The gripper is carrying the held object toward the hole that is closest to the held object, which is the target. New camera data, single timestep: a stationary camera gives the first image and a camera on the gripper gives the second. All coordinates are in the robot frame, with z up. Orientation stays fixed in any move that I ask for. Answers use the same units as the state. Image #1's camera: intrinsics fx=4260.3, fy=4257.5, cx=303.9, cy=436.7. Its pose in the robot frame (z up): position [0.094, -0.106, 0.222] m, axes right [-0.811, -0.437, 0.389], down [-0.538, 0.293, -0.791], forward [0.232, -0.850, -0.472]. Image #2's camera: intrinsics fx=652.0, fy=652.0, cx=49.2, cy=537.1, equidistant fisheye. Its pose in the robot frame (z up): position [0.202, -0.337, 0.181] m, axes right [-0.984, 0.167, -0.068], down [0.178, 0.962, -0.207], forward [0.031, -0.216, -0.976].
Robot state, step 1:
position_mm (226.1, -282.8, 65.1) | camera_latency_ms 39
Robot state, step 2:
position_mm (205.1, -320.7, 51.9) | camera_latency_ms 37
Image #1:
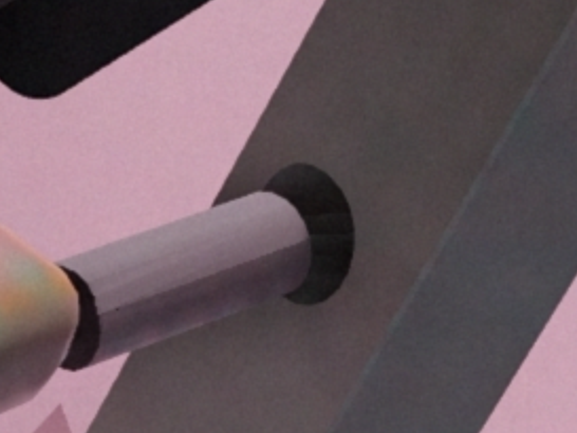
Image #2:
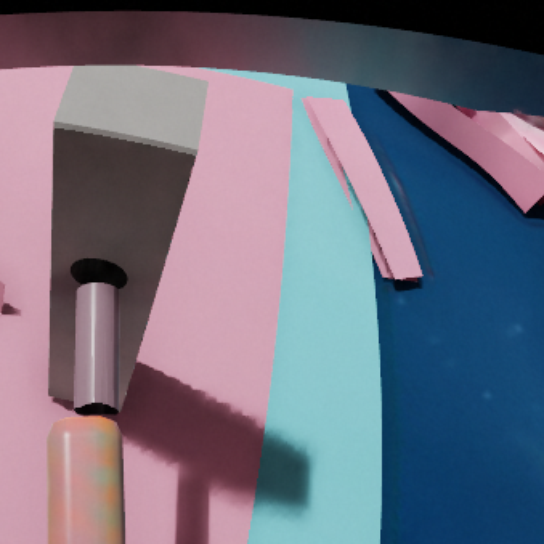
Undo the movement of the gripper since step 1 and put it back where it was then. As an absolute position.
(226.1, -282.8, 65.1)

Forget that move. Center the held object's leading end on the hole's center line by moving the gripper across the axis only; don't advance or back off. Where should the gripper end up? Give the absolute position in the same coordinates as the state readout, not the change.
(205.6, -320.9, 52.2)

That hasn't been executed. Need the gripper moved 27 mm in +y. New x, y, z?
(205.1, -293.7, 51.9)
